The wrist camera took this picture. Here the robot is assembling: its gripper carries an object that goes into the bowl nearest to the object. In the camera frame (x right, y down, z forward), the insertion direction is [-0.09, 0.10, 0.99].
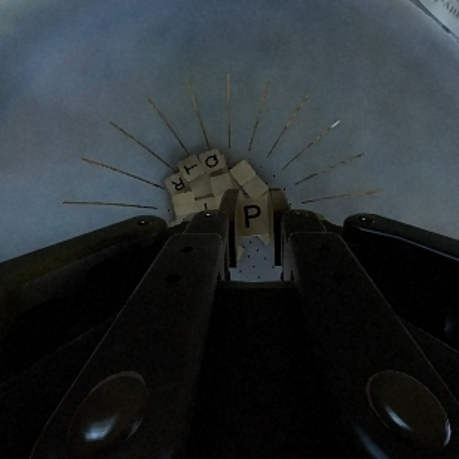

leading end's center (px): (253, 217)
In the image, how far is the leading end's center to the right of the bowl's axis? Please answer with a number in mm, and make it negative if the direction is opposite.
10
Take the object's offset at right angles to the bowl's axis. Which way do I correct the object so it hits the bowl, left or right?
left
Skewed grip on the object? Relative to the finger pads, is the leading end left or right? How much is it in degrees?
Can't tell exactly from this view: probably between 11° left and 28° right. A closer look or another angle would help.
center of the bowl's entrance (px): (232, 230)
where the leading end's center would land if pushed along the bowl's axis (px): (248, 213)
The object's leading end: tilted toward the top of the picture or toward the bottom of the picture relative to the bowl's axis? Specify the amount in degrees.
Hard to tell from this view: probably between 5° down and 51° down. I'd look again from closer, or from another side.
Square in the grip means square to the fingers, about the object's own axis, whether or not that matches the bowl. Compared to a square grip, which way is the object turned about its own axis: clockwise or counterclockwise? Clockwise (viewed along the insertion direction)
counterclockwise
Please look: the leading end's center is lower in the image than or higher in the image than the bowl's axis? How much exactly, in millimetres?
11 mm higher
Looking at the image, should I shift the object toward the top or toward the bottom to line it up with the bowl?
Shift it toward the bottom of the image.
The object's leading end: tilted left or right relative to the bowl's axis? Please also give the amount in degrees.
Unclear from this view: somewhere between 28° left and 19° right. A closer look or another angle would help.
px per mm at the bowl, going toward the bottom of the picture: 1.6
